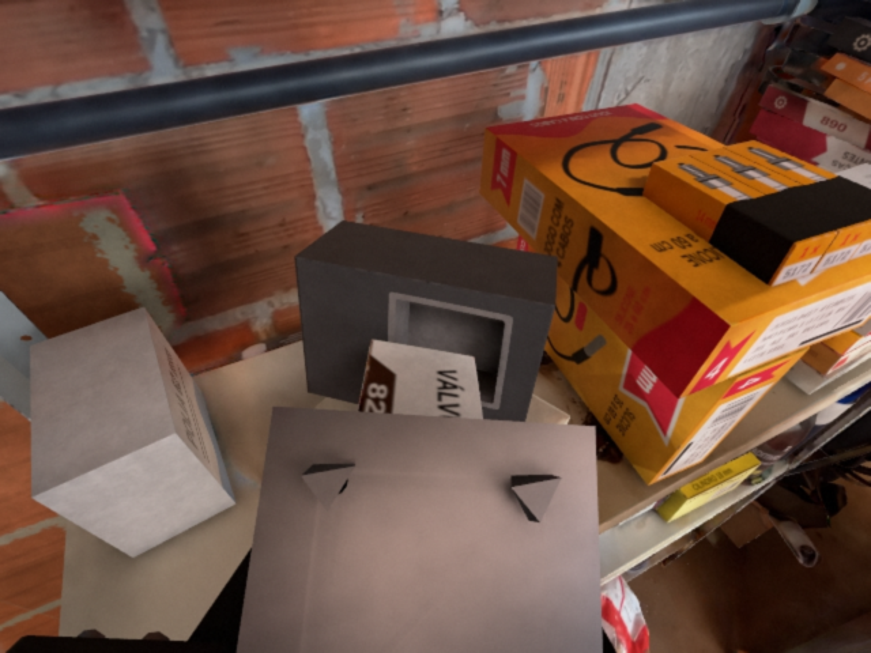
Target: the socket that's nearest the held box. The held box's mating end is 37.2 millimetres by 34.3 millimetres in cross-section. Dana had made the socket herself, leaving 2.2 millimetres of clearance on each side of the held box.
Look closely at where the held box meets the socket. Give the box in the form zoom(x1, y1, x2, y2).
zoom(300, 270, 560, 530)
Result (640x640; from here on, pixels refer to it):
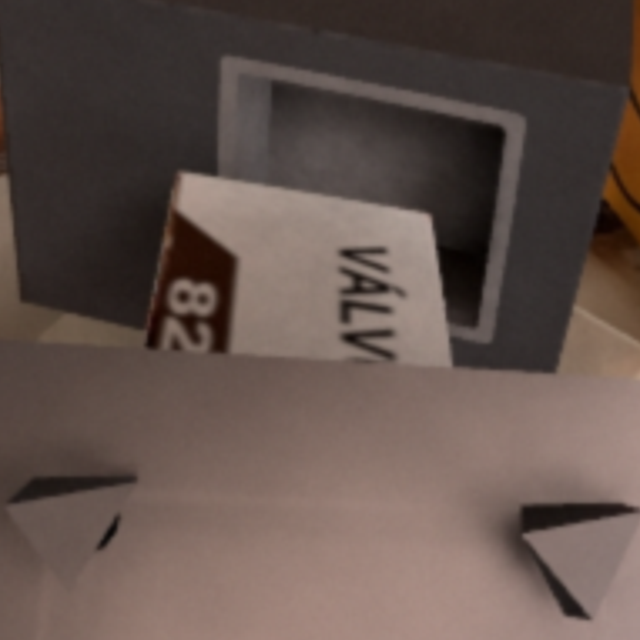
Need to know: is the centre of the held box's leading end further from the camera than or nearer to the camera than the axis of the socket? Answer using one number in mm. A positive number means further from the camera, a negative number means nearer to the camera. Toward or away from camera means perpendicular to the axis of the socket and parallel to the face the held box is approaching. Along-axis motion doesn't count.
+6.3
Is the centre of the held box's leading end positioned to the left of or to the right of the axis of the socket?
Left
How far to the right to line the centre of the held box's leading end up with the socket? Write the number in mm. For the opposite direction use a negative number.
+5.4
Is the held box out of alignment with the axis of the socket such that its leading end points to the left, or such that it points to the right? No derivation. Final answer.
Left
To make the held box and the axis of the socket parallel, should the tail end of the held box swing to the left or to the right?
Left
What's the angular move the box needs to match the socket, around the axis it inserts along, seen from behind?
7 degrees counterclockwise
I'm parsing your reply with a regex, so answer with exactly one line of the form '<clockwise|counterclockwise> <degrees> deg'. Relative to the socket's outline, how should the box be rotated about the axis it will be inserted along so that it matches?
counterclockwise 7 deg
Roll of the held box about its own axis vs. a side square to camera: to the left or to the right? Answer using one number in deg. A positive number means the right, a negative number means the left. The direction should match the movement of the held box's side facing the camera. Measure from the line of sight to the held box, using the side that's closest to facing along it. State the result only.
+8
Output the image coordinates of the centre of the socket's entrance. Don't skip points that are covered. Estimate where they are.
(362, 206)
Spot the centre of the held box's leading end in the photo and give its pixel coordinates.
(289, 285)
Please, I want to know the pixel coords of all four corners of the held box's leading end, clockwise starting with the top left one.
(177, 167), (442, 211), (387, 387), (148, 352)
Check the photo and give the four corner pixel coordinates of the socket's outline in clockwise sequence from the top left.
(237, 72), (516, 126), (475, 329), (229, 273)
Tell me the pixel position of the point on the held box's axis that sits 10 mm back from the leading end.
(287, 331)
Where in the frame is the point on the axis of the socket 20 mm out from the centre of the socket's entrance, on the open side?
(330, 286)
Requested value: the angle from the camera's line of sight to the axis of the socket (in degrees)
37 deg
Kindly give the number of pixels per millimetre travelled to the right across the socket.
6.5
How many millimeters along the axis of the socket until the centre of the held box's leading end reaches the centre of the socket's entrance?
16.0 mm
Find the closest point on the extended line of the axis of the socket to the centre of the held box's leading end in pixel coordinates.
(337, 269)
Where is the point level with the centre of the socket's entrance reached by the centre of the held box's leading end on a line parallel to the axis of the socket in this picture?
(317, 222)
